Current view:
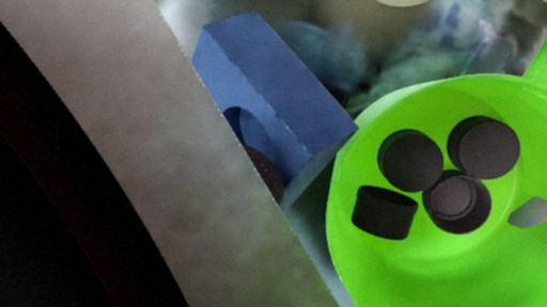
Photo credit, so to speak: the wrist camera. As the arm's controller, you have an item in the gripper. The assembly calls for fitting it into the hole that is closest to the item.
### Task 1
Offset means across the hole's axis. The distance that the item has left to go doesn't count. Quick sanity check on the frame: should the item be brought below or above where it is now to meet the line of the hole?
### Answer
Above
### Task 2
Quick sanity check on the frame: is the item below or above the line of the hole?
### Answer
Below
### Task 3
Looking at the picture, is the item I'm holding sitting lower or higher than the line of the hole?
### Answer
lower
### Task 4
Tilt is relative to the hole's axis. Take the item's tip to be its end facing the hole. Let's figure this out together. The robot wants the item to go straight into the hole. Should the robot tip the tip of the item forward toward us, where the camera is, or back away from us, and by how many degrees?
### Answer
Forward toward us, 10 degrees.
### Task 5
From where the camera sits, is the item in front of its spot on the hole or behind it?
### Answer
in front
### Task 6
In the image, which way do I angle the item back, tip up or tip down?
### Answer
Tip down
